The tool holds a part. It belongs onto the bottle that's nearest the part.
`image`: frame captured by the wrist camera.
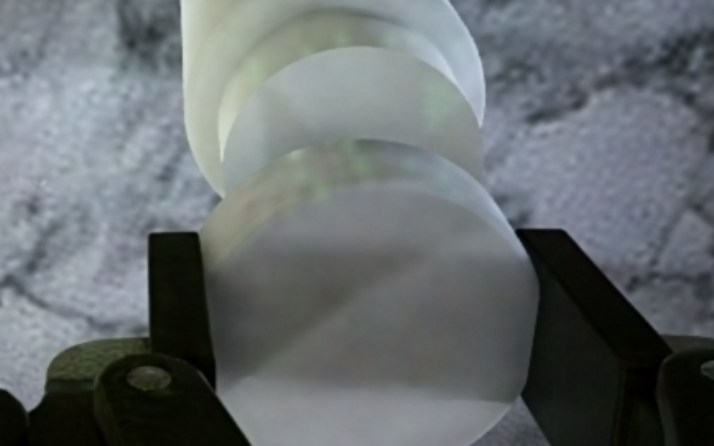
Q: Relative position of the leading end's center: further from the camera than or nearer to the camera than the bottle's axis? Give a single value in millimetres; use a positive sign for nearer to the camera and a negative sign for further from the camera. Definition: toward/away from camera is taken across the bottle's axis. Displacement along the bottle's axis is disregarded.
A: -6.2
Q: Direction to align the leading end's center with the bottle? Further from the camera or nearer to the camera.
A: nearer
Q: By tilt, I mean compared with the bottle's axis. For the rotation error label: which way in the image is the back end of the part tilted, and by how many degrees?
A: Right, 3.3°
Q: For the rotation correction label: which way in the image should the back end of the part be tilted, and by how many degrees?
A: Left, 3.3°
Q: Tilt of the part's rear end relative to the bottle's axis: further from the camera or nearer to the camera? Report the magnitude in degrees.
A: nearer, 0.7°
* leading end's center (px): [348, 289]
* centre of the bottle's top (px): [351, 167]
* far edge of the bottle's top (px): [382, 275]
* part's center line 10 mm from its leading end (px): [363, 328]
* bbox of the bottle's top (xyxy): [222, 47, 485, 279]
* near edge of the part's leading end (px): [305, 144]
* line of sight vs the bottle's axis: 27.8°
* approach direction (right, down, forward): [0.05, -0.38, 0.92]
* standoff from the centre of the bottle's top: 23.2 mm
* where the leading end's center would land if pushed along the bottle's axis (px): [327, 210]
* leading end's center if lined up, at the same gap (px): [376, 242]
